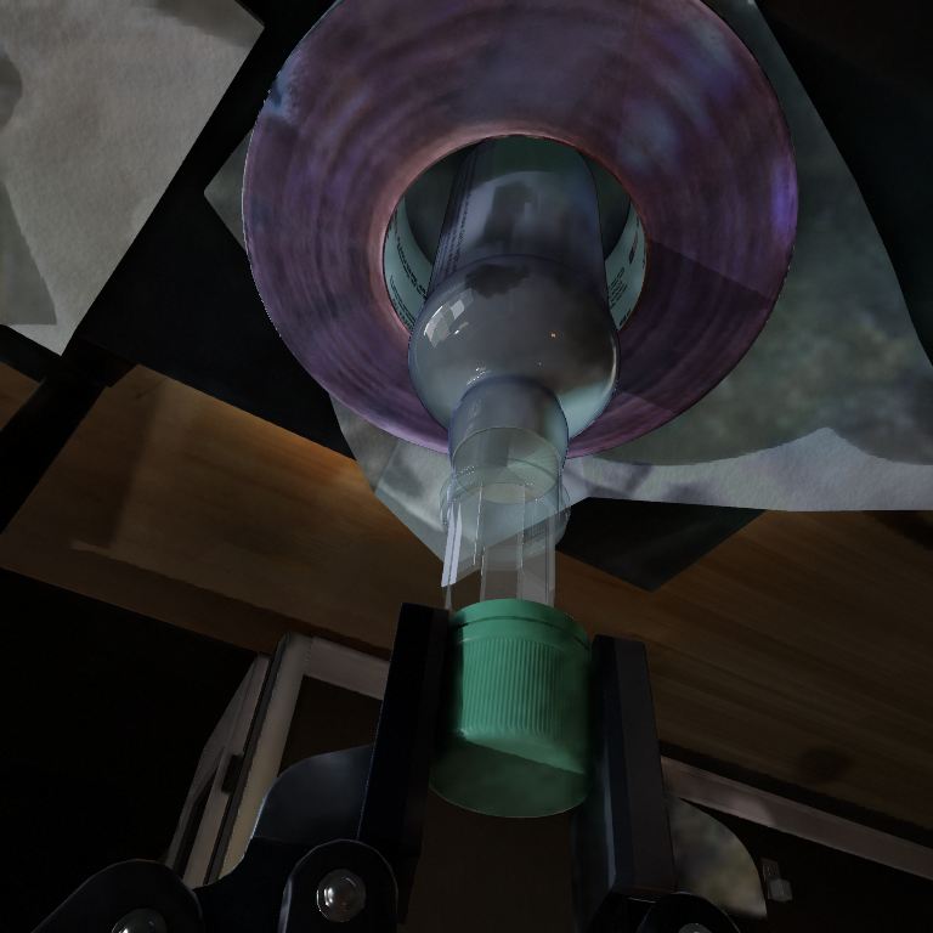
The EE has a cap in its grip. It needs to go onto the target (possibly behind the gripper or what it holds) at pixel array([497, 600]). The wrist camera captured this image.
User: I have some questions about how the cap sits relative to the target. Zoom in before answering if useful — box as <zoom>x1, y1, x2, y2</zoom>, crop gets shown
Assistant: <zoom>370, 510, 760, 900</zoom>
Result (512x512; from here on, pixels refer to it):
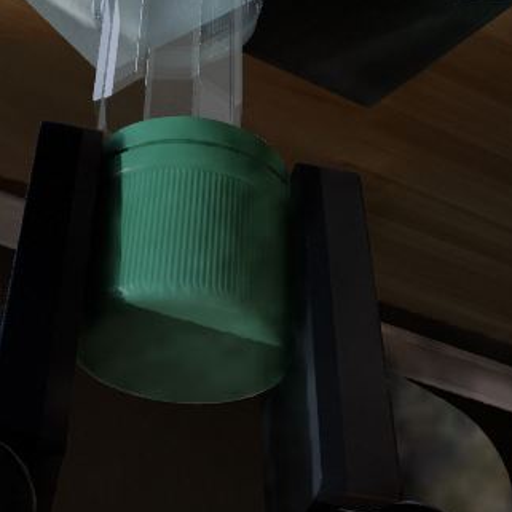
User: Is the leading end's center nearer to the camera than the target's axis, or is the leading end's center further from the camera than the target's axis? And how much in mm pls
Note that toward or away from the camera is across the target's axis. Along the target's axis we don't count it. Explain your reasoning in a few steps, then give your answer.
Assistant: Leading end at (188, 178), target at (167, 118)
Gap along the axis ≈ 8.6 mm
Pushed straight on, it lands at (190, 121)
Its miss has a component of 1.2 px further from the camera
Scale that way ≈ 4.46 px/mm
Offset = 1.2 / 4.46 = 0.3 mm
=> 0.3 mm further
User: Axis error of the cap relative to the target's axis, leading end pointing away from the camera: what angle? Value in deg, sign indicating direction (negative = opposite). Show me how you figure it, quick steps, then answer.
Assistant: Leading end at (188, 178)
20 mm back along its center line: (179, 333)
If it were straight, that would be at (182, 338)
The difference has a component of 4.6 px nearer to the camera
At about 3.9 px/mm, that's 4.6 / 3.9 = 1.2 mm
Its tail end leans asin(1.2 / 20) = 3° that way, so its leading end points further from the camera
=> 3
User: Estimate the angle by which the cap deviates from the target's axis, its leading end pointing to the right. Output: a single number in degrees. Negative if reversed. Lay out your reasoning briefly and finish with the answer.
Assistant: Leading end at (188, 178)
20 mm back along its center line: (179, 333)
If it were straight, that would be at (182, 338)
The difference has a component of 2.6 px to the left
At about 9.2 px/mm, that's 2.6 / 9.2 = 0.3 mm
Its tail end leans asin(0.3 / 20) = 1° that way, so its leading end points to the right
=> 1
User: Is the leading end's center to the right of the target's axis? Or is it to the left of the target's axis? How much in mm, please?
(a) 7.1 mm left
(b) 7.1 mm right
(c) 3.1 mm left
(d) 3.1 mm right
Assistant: d
